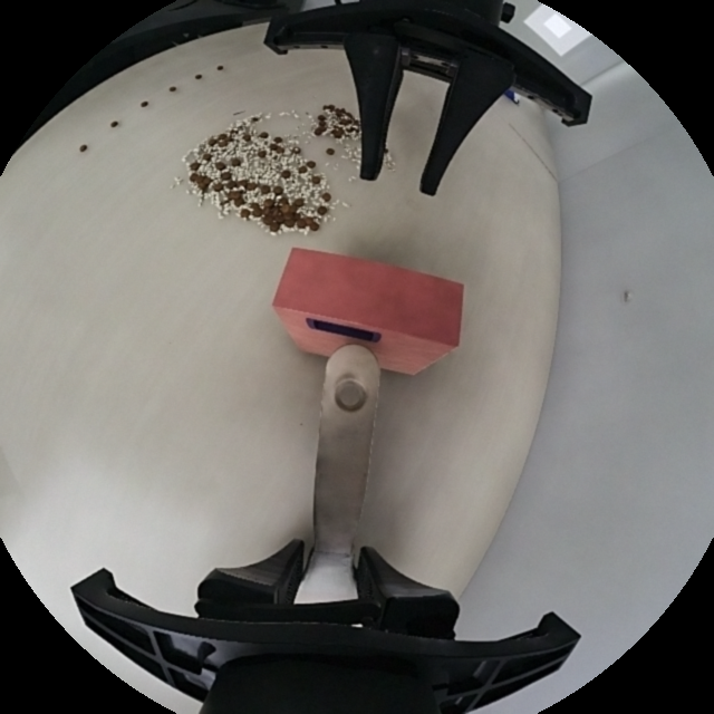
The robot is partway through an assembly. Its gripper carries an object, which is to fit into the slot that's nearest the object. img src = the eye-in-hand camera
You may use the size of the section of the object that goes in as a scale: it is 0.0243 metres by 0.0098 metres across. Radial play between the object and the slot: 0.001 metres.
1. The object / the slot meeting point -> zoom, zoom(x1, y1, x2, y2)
zoom(190, 270, 480, 560)
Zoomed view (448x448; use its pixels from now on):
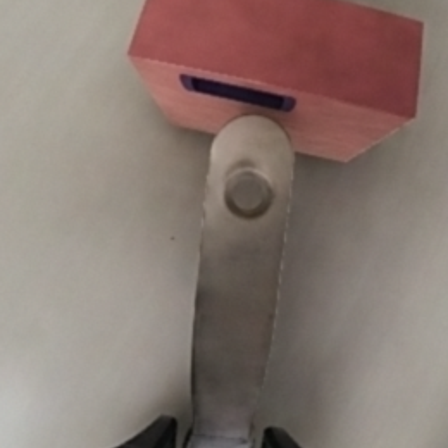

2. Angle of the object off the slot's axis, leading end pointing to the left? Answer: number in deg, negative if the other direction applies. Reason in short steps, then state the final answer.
Leading end at (256,114)
50 mm back along its center line: (238,282)
If it were straight, that would be at (220,282)
The difference has a component of 18.8 px to the right
At about 3.47 px/mm, that's 18.8 / 3.47 = 5.4 mm
Its tail end leans asin(5.4 / 50) = 6° that way, so its leading end points to the left
Answer: 6

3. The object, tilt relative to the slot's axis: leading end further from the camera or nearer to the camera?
Nearer

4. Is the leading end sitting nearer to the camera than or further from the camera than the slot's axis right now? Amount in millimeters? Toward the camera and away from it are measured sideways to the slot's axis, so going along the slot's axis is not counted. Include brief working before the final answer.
Leading end at (256,114), slot at (237,93)
Gap along the axis ≈ 2.6 mm
Pushed straight in, it lands at (258,106)
Its miss has a component of 7.6 px further from the camera
Scale that way ≈ 0.99 px/mm
Offset = 7.6 / 0.99 = 7.7 mm
Answer: Further, 7.7 mm
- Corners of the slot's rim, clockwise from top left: (189,76), (285,97), (281,109), (193,90)
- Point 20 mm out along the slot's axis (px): (221,163)
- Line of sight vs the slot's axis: 73 degrees
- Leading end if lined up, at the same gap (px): (235,102)
